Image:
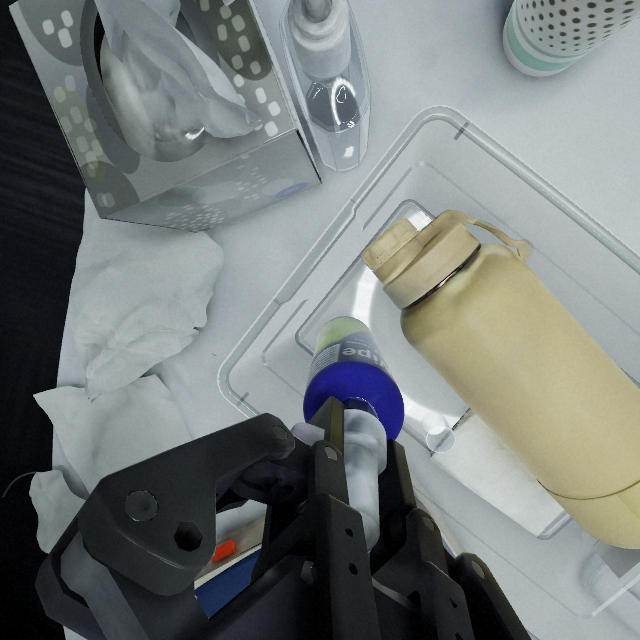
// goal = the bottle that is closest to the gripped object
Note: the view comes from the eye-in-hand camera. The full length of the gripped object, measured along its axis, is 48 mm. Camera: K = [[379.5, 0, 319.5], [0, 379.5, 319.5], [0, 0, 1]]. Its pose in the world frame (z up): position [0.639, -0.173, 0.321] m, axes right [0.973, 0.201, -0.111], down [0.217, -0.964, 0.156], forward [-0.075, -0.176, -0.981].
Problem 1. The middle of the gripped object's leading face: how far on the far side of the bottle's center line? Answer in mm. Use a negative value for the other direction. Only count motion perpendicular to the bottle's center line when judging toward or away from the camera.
-0.2

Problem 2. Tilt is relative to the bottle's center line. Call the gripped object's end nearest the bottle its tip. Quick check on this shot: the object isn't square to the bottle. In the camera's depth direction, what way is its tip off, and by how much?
Toward the camera, 12°

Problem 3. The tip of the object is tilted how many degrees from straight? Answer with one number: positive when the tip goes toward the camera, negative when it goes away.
+12°

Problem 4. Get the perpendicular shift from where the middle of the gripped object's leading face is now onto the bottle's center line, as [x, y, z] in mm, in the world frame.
[-0.5, -0.2, 0.0]

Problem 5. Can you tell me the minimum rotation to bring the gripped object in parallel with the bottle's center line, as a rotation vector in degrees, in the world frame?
[-12, -1, 0]

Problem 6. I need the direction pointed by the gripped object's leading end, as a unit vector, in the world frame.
[-0.01, 0.21, -0.98]
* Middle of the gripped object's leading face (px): (353, 435)
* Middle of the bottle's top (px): (352, 431)
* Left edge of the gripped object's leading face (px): (322, 432)
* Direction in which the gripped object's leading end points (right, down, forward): [0.14, -0.36, 0.92]
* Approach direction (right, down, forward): [0.11, -0.16, 0.98]
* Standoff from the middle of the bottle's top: 4.5 mm
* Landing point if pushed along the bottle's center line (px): (354, 431)
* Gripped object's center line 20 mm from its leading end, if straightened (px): (352, 459)
